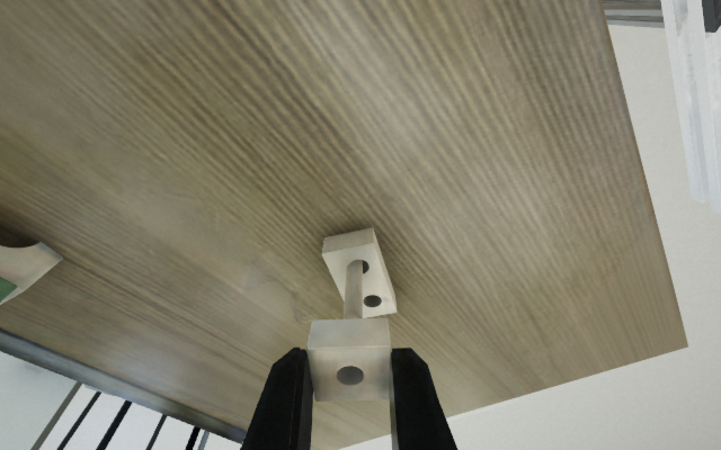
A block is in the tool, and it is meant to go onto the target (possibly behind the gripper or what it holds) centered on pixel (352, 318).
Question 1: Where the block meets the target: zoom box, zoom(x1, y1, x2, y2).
zoom(280, 270, 420, 410)
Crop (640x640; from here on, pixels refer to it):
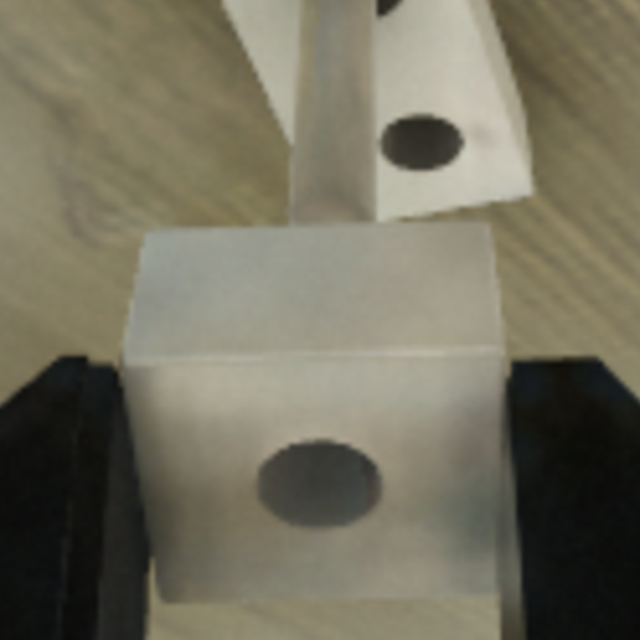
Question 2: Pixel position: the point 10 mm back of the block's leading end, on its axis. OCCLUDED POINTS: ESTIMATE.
(322, 435)
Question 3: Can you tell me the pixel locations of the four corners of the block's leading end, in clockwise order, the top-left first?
(144, 225), (489, 214), (488, 450), (175, 459)
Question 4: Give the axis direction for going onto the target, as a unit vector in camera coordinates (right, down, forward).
[0.01, -0.58, 0.81]
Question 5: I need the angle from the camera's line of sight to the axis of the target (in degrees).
53
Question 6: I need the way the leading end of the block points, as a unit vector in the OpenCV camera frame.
[-0.01, -0.42, 0.91]
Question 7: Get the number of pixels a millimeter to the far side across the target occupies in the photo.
6.1
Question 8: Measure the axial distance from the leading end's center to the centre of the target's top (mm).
16.2
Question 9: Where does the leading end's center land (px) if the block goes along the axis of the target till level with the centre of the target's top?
(329, 198)
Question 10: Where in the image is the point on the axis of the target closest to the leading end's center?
(327, 368)
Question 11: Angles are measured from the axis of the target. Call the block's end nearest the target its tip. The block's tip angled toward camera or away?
away
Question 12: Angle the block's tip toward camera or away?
toward
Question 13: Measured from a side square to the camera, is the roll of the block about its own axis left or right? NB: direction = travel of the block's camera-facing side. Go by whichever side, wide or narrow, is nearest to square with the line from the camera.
left
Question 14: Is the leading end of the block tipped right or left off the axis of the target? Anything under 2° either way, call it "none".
none
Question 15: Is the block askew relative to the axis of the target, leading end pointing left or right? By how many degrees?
0°
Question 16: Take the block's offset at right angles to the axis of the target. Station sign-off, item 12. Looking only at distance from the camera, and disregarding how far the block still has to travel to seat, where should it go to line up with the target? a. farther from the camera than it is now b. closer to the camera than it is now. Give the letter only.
a
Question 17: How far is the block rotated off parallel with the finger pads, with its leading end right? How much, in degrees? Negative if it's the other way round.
0
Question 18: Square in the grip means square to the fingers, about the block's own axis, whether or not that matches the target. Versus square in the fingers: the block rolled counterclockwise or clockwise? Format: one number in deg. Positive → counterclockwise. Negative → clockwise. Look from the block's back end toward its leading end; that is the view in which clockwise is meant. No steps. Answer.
1
